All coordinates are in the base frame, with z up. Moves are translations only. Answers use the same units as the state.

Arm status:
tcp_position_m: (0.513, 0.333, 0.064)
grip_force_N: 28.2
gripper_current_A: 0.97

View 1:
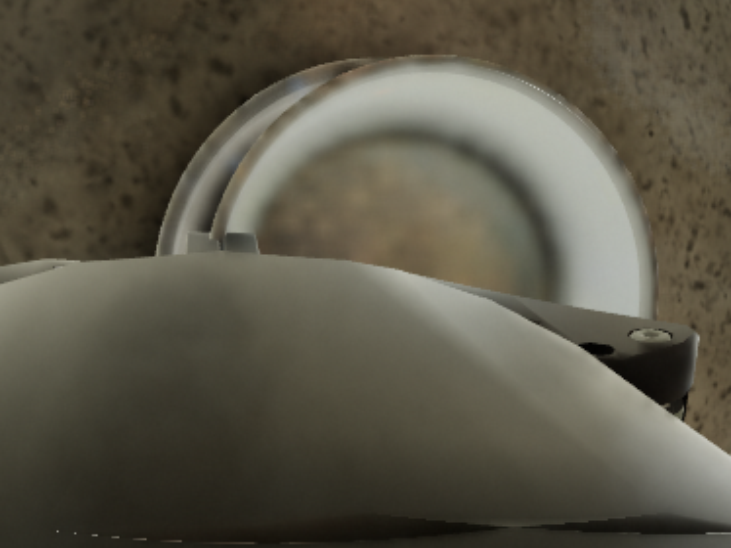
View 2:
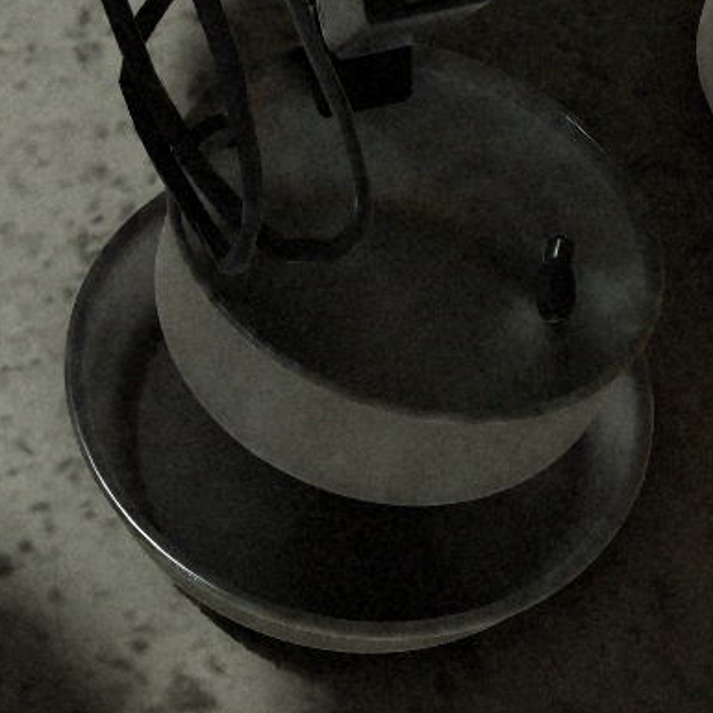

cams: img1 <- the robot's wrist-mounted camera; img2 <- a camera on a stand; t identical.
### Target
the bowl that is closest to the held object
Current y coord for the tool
0.333 m
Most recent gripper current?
0.97 A
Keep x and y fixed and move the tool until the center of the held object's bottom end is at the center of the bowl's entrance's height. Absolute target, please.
(0.513, 0.333, 0.052)
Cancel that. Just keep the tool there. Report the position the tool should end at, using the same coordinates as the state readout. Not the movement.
(0.513, 0.333, 0.064)
